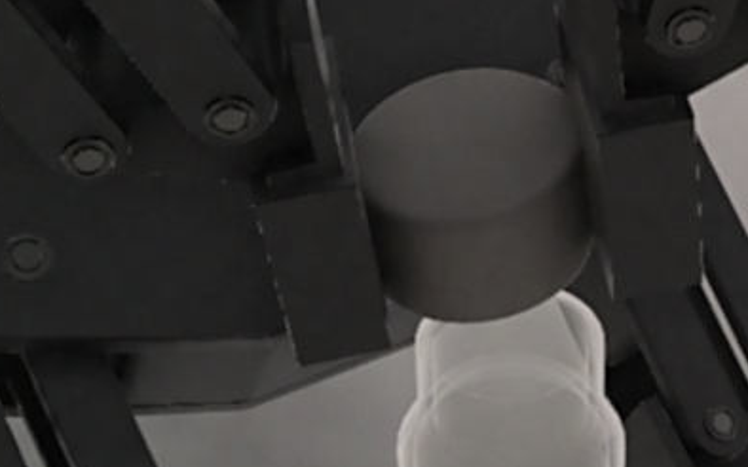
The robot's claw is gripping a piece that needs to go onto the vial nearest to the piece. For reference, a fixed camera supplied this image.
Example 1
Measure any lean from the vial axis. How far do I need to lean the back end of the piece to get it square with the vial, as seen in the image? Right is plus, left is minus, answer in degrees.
6°
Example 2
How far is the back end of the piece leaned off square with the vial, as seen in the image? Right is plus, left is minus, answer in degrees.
-6°
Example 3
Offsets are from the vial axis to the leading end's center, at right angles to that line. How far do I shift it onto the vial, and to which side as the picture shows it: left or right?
2.4 mm to the right
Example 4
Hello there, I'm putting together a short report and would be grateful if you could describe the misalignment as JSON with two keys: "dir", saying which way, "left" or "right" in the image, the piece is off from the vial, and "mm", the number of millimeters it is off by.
{"dir": "left", "mm": 2.4}
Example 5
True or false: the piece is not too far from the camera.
False
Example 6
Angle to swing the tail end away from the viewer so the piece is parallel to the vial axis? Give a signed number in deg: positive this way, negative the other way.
4
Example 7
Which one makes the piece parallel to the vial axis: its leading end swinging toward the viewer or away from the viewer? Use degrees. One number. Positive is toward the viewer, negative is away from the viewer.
4
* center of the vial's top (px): (510, 328)
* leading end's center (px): (481, 243)
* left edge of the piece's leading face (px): (367, 254)
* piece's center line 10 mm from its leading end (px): (467, 159)
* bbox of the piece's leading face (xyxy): [368, 165, 595, 328]
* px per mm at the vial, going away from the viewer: 7.8
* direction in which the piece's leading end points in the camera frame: [0.08, 0.75, 0.65]
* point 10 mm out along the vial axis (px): (510, 239)
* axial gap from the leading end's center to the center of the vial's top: 3.0 mm
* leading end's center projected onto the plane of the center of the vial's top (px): (482, 268)
